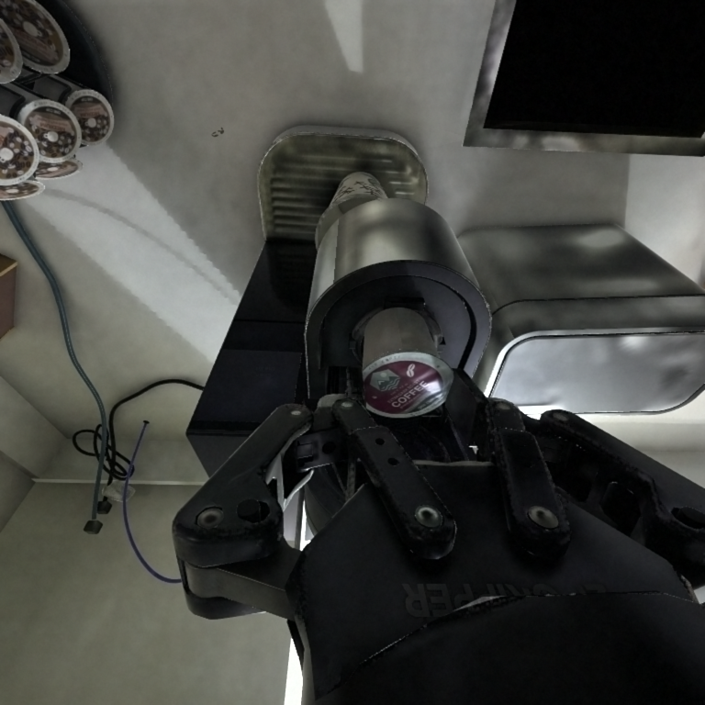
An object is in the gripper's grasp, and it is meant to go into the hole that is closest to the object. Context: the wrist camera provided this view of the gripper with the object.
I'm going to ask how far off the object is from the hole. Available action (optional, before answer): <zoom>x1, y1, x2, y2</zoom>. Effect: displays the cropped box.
<zoom>270, 210, 460, 400</zoom>
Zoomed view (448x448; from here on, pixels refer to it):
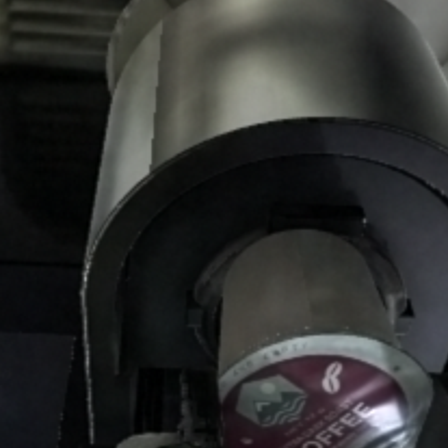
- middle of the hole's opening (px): (299, 323)
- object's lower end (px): (295, 287)
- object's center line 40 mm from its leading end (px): (314, 403)
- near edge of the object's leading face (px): (288, 228)
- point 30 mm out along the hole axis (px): (310, 408)
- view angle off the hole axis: 44°
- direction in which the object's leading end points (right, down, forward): [-0.01, -0.68, 0.74]
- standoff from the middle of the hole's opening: 1.5 mm
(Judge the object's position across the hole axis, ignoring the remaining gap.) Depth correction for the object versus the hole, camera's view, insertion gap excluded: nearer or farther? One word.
farther
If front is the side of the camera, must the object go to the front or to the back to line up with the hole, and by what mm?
To the back, 14.1 mm.
